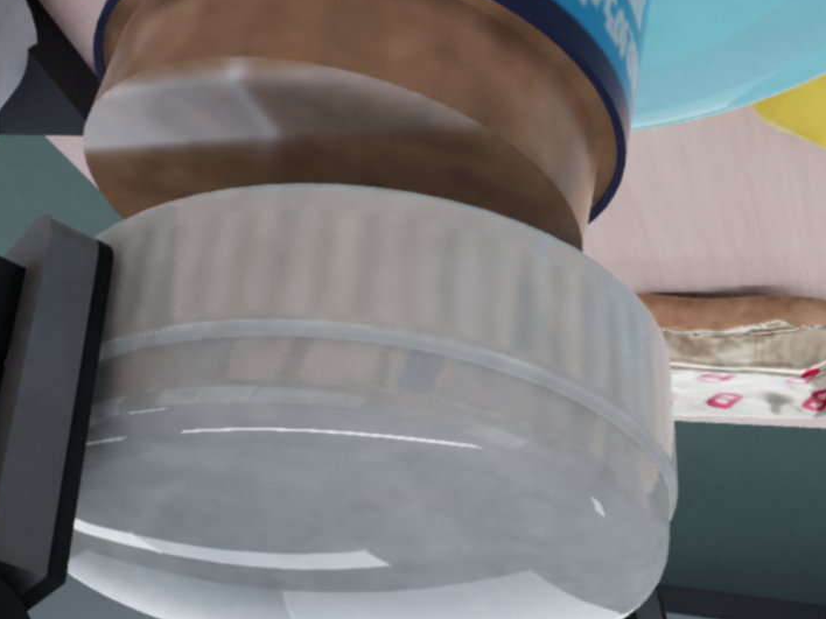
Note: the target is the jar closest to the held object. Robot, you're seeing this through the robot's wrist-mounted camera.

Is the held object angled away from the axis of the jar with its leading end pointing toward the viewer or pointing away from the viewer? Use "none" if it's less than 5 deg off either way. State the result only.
Away
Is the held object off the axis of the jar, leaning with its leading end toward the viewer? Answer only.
No
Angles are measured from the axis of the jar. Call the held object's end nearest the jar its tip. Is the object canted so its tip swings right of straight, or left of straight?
Left
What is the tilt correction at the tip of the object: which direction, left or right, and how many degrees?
Right, 7°
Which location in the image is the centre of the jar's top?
(326, 218)
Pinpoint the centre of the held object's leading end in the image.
(353, 369)
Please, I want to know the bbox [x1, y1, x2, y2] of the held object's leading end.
[49, 179, 668, 494]
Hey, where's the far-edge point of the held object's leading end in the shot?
(319, 487)
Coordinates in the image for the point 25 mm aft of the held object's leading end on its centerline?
(329, 581)
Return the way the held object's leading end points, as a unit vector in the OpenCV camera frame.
[0.11, -0.82, 0.56]
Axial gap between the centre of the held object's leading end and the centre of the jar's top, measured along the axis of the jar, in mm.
18.5 mm
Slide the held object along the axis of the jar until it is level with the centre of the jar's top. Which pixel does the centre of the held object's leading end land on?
(388, 232)
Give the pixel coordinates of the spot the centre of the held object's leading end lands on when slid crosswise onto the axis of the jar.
(288, 354)
